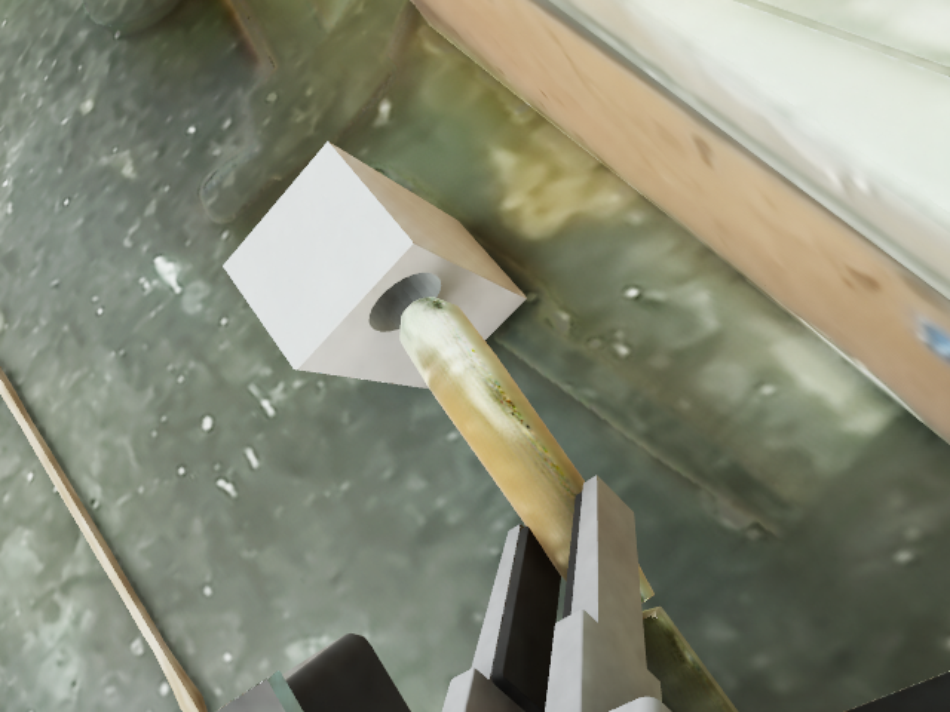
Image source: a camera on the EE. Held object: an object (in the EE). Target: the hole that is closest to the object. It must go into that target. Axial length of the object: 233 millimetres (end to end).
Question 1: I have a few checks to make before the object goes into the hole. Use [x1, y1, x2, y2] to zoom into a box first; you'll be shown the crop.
[300, 170, 670, 540]
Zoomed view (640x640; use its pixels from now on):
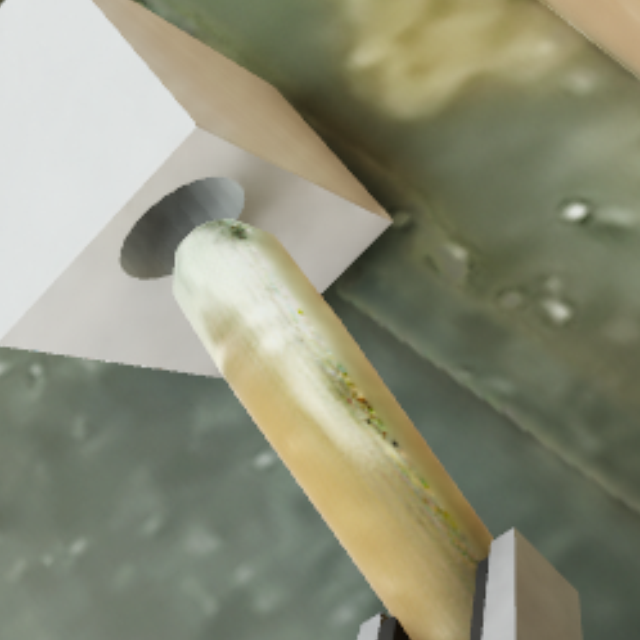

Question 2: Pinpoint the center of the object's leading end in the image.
[207, 240]

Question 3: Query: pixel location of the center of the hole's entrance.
[183, 229]

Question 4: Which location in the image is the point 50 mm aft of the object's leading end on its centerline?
[382, 492]

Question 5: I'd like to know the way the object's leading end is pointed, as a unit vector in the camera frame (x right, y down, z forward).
[-0.54, -0.75, 0.38]

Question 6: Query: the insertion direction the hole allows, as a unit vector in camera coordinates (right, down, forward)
[-0.59, -0.72, 0.37]

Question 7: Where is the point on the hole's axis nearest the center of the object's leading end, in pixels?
[194, 243]

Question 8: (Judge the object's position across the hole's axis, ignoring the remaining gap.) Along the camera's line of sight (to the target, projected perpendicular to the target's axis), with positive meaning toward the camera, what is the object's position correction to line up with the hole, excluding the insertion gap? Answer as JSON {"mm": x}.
{"mm": 2.1}

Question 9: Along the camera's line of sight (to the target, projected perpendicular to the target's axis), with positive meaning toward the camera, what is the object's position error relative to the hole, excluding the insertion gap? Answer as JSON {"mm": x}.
{"mm": -2.1}

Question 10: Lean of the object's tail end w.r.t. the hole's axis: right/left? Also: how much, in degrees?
Left, 4°

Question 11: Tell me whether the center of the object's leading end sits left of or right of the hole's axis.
Right
